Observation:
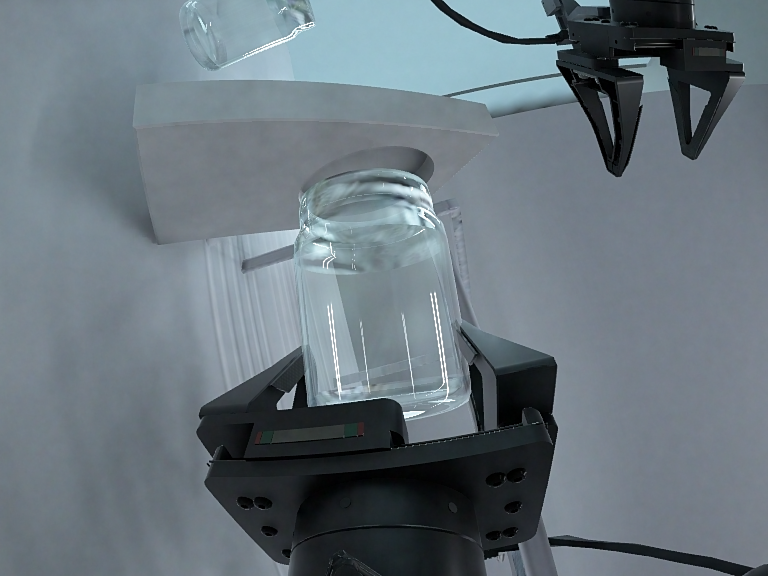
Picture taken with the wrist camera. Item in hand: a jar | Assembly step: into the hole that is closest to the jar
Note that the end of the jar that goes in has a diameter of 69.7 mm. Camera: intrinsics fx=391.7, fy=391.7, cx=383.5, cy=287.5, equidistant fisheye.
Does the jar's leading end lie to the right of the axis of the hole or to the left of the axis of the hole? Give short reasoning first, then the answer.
Leading end at (364, 199), hole at (367, 185)
Gap along the axis ≈ 4.0 mm
Pushed straight in, it lands at (362, 193)
Its miss has a component of 6.8 px to the left
Scale that way ≈ 1.91 px/mm
Offset = 6.8 / 1.91 = 3.6 mm
=> left
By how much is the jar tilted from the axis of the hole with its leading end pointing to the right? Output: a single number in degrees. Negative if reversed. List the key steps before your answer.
Leading end at (364, 199)
50 mm back along its center line: (376, 291)
If it were straight, that would be at (388, 289)
The difference has a component of 12.5 px to the left
At about 2.02 px/mm, that's 12.5 / 2.02 = 6.2 mm
Its rear end leans asin(6.2 / 50) = 7° that way, so its leading end points to the right
=> 7
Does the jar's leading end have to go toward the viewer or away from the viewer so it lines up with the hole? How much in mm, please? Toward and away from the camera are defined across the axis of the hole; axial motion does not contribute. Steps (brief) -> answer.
Leading end at (364, 199), hole at (367, 185)
Gap along the axis ≈ 4.0 mm
Pushed straight in, it lands at (362, 193)
Its miss has a component of 6.0 px away from the viewer
Scale that way ≈ 0.82 px/mm
Offset = 6.0 / 0.82 = 7.3 mm
=> 7.3 mm toward
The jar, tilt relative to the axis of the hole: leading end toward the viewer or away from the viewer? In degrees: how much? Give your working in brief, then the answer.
If it were straight, the jar would be seen about 66° from end-on
It's seen about 65° from end-on
Its rear end leans 66 - 65 = 1° toward the viewer, so its leading end points away from the viewer
=> 1° away
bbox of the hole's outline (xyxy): [298, 146, 434, 216]
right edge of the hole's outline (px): (434, 168)
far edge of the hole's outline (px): (374, 211)
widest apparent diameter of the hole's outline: 139 px
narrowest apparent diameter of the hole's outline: 62 px
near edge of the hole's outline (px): (358, 150)
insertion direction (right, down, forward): [-0.25, -0.95, 0.19]
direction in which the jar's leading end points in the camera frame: [-0.13, -0.97, 0.21]
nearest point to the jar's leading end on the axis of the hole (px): (369, 192)
